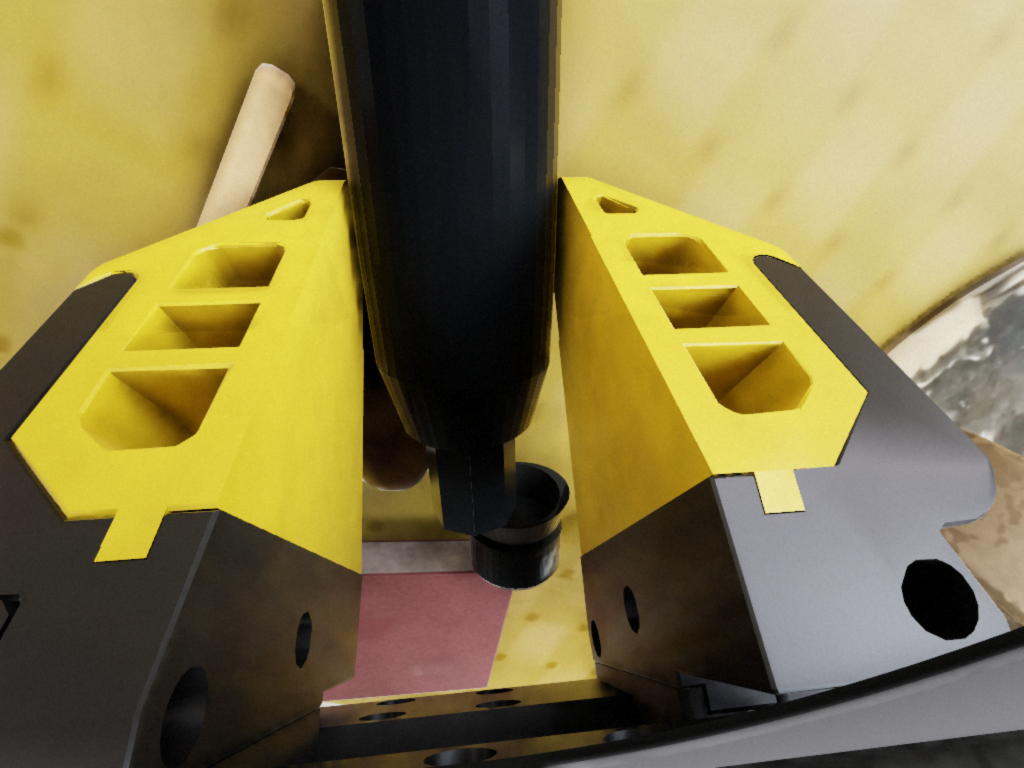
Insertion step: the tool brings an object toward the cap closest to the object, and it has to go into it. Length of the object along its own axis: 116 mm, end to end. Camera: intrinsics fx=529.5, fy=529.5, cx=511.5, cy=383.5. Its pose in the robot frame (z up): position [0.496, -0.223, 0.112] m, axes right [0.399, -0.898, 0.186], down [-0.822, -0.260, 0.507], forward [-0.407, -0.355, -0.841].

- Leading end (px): (474, 507)
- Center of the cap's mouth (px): (516, 493)
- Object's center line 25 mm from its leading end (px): (469, 412)
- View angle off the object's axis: 50°
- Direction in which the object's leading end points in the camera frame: [0.01, 0.89, 0.45]
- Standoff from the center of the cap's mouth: 4.2 mm
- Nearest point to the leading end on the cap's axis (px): (517, 480)
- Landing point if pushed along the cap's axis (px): (475, 520)
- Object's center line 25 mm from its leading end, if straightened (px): (472, 417)
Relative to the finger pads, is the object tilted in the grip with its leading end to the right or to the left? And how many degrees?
Right, 1°
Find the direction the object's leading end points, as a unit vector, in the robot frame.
[-0.91, -0.40, 0.07]
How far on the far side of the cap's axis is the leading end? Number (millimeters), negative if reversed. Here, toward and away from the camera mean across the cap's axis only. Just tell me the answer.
-9.0
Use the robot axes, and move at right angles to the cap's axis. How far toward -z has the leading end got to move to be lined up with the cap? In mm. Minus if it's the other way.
7.3
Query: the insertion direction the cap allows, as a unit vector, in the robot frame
[-0.92, -0.39, -0.01]
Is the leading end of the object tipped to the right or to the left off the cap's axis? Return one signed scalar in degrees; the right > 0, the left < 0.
1
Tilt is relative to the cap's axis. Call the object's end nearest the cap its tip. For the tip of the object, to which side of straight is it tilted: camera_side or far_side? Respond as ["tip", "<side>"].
["tip", "camera_side"]
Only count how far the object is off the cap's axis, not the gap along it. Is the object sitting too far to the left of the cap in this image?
Yes
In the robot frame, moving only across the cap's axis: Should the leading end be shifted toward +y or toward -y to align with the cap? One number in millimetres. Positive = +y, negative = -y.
-10.4
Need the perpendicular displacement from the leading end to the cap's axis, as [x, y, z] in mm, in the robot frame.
[4.5, -10.4, -7.3]
